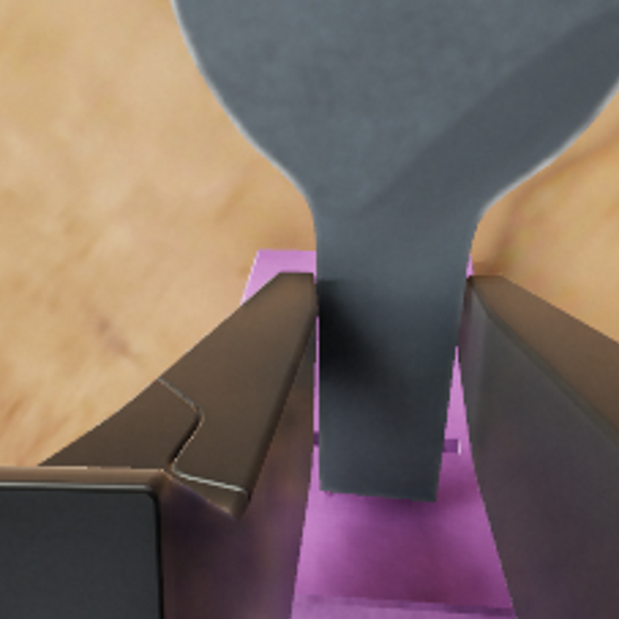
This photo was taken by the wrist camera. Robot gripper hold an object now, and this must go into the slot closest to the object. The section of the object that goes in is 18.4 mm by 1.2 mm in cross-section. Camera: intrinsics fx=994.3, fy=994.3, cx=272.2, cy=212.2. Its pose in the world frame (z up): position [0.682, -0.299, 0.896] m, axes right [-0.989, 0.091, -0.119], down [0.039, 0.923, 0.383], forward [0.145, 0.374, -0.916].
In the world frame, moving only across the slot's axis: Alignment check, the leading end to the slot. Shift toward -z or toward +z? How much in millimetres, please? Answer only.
11.5 mm -z
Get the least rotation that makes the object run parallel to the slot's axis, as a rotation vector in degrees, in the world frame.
[-1, 0, 2]
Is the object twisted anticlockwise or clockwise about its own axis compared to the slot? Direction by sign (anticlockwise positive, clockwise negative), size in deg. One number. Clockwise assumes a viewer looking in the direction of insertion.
-3
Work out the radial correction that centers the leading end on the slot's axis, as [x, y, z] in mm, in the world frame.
[-0.1, 0.0, -11.5]
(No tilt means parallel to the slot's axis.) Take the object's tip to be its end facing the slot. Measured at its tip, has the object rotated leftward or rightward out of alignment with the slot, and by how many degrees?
Leftward, 2°
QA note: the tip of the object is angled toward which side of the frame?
Left
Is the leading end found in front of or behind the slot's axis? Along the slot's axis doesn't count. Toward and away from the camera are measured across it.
in front
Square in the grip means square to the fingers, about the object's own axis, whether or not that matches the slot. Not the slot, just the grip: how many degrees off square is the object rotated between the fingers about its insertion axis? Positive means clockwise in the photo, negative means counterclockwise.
8°
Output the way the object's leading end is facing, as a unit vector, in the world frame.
[0.10, 0.99, 0.01]
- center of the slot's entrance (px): (380, 441)
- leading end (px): (377, 494)
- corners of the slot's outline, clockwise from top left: (303, 431), (459, 438), (460, 453), (300, 445)
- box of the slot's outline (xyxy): [300, 431, 460, 453]
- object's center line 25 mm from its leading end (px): (388, 306)
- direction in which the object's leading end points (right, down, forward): [-0.01, 0.93, 0.37]
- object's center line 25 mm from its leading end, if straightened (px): (380, 307)
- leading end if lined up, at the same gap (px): (380, 437)
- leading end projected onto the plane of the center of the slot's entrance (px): (377, 499)
